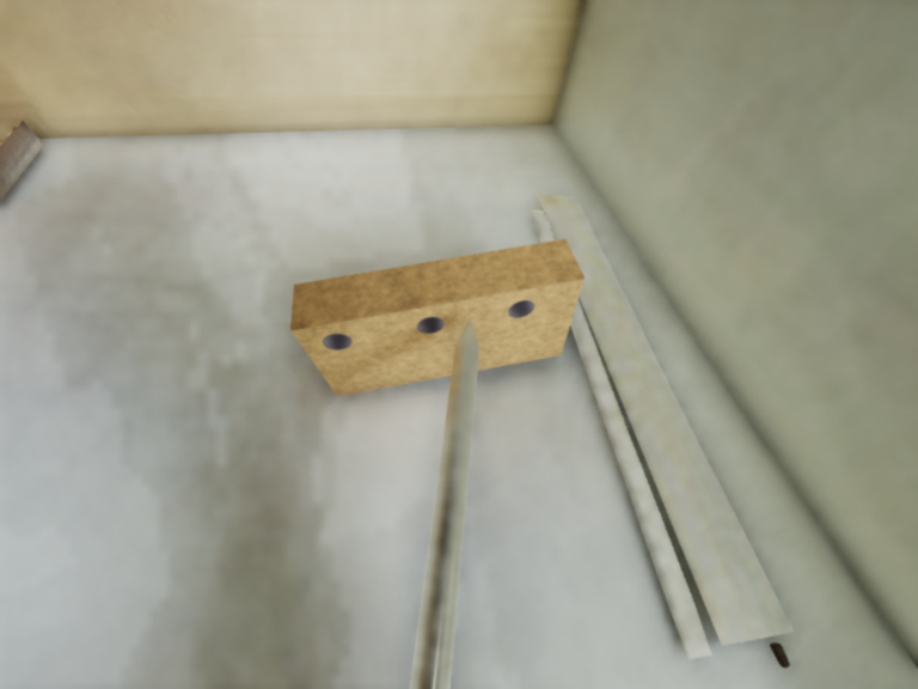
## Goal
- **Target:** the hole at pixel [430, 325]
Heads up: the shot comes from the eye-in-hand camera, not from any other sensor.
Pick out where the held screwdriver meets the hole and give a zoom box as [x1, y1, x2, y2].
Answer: [380, 250, 590, 460]
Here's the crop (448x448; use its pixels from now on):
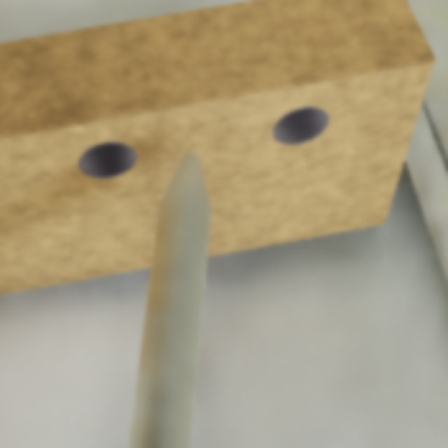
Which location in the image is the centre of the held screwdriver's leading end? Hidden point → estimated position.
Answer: [190, 157]
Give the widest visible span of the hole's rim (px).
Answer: 53 px
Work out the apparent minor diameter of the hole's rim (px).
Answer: 32 px
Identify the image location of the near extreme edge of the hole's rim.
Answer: [103, 144]
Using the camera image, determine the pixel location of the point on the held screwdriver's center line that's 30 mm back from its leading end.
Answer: [168, 378]
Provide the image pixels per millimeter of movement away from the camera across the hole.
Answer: 4.4
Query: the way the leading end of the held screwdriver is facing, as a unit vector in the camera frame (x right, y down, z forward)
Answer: [0.10, -0.81, 0.58]
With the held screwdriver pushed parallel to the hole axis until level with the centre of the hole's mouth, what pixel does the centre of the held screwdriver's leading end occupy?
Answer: [180, 117]
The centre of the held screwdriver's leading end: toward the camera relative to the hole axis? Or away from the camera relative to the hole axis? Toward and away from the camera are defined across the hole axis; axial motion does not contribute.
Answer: Toward
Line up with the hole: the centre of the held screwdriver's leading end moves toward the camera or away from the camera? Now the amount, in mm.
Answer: Away, 5.9 mm
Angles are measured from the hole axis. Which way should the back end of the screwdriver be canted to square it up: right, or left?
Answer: It should be canted right.
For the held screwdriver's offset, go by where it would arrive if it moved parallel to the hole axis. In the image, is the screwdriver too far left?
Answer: No
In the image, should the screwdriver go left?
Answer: Yes
